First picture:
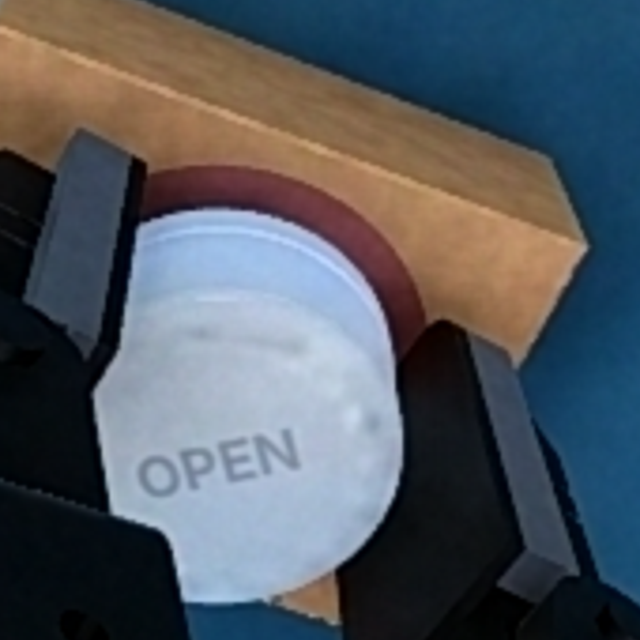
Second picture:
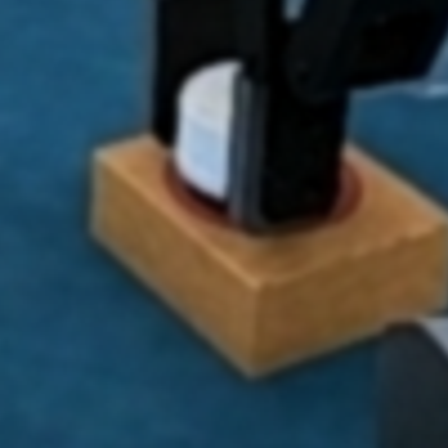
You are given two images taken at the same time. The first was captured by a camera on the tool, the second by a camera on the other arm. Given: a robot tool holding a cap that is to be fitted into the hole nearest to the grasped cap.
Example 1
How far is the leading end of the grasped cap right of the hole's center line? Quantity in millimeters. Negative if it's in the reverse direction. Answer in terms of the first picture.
+0.2
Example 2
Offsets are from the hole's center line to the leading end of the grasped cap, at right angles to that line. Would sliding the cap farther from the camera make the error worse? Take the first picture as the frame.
No
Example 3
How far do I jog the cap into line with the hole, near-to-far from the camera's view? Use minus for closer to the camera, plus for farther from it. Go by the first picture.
+3.1 mm
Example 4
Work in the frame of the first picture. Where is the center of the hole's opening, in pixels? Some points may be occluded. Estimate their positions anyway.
[216, 363]
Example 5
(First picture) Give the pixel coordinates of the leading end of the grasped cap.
[218, 367]
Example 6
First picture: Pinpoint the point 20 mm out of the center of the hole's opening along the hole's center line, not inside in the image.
[211, 475]
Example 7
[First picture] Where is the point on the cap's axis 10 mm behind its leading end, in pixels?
[217, 421]
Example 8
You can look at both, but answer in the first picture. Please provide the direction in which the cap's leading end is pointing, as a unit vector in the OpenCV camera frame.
[0.02, -0.52, 0.86]
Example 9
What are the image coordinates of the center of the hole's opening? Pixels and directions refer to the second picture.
[261, 180]
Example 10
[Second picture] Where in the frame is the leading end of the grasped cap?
[254, 162]
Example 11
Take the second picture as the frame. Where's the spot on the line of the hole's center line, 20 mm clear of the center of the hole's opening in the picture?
[267, 102]
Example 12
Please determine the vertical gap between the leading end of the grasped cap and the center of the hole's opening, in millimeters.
6.0
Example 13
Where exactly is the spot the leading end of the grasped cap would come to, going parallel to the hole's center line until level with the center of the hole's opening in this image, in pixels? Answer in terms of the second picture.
[253, 186]
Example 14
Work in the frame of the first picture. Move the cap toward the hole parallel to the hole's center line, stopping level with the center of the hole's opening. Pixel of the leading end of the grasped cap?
[219, 336]
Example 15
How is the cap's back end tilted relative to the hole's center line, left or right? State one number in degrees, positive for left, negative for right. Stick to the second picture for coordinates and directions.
+1
